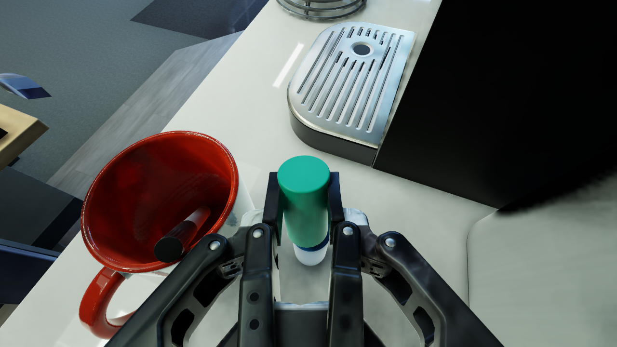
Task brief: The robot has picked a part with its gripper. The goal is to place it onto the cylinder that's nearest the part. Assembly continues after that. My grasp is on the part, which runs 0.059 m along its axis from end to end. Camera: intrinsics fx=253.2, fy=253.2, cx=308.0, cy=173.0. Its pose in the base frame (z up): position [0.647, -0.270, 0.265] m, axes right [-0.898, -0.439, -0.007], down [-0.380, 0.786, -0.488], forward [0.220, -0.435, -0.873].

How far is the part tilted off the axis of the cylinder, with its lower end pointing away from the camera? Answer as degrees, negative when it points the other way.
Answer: -15

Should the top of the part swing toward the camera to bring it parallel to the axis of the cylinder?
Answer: yes

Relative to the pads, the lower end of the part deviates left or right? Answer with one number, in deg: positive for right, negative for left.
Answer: +1

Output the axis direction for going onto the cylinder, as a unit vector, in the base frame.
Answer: [0.00, 0.00, -1.00]

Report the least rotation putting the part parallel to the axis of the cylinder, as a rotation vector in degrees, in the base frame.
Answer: [-13, -8, 0]

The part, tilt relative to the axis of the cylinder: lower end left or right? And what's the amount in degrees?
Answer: right, 1°
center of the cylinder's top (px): (310, 230)
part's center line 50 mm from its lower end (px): (304, 183)
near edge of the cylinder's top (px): (311, 251)
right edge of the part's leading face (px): (327, 228)

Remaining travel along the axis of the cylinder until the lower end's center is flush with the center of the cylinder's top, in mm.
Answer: Unclear at this size: about 0 to 17 mm. A closer look would help.
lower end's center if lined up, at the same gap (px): (310, 229)
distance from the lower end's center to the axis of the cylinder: 2.6 mm
